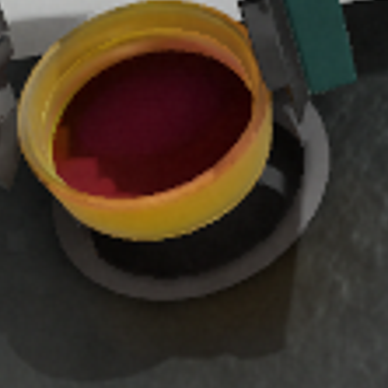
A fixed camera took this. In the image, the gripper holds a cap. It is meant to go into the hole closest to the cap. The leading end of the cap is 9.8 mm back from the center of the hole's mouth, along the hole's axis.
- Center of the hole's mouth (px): [182, 176]
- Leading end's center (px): [157, 147]
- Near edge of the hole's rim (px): [233, 261]
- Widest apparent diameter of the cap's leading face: 227 px
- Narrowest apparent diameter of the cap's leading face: 180 px
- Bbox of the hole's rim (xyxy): [73, 82, 303, 278]
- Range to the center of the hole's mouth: 14.4 cm
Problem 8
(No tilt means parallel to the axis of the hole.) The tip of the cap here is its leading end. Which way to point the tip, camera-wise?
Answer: Toward the camera.
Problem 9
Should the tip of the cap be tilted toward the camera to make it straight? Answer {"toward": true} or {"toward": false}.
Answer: {"toward": true}
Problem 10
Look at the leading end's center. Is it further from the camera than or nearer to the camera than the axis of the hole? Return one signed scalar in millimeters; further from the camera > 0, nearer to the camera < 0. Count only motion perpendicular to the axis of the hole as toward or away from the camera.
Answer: -2.1
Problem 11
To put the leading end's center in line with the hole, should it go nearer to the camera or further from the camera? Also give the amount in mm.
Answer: 2.1 mm further
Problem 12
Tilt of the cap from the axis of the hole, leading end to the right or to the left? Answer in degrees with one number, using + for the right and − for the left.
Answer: -5
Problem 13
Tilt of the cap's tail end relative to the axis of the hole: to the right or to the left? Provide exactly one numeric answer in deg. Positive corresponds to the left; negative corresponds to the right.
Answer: -5
